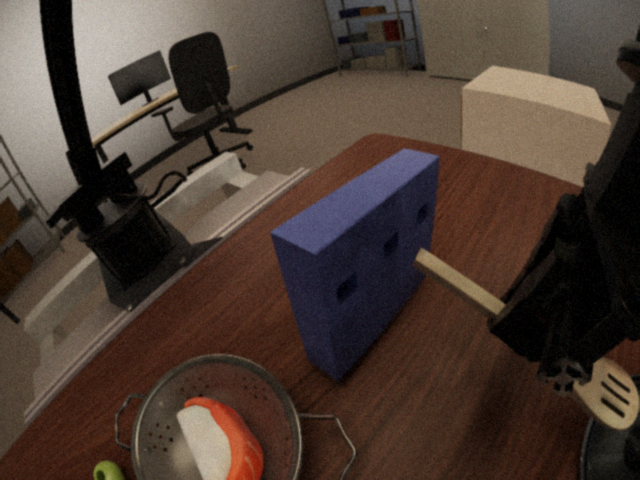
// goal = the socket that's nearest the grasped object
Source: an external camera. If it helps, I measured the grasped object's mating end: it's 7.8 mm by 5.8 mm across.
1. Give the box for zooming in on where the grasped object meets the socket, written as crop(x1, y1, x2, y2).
crop(340, 170, 480, 310)
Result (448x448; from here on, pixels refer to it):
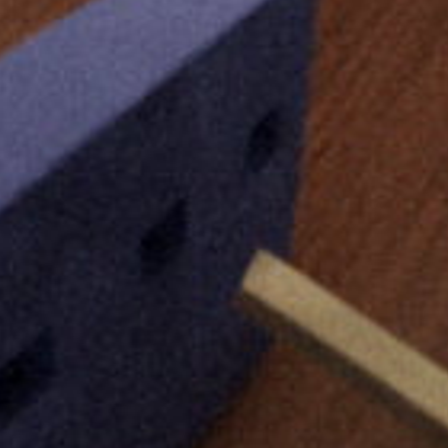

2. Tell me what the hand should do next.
Swing the grasped object's tail end 9.9 deg toward the top of the picture and 9.4 deg to the near side, pivoting on its leading end. Turn it 7.6 deg clockwise, as seen from its tail end. Then push it straight in.

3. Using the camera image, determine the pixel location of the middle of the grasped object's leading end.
x=242, y=274

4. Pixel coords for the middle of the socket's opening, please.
x=164, y=243

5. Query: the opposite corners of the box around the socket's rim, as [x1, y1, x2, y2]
[140, 191, 187, 294]

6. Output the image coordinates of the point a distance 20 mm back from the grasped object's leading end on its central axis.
x=363, y=352

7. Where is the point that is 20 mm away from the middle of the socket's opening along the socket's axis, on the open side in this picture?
x=288, y=293

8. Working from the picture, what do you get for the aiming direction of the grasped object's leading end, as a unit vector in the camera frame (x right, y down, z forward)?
[-0.74, -0.51, 0.44]

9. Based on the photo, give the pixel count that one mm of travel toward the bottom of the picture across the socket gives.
7.0

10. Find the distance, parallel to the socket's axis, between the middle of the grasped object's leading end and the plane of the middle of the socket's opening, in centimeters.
1.28 cm

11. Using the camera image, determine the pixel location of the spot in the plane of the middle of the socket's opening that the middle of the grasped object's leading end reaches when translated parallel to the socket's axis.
x=164, y=243
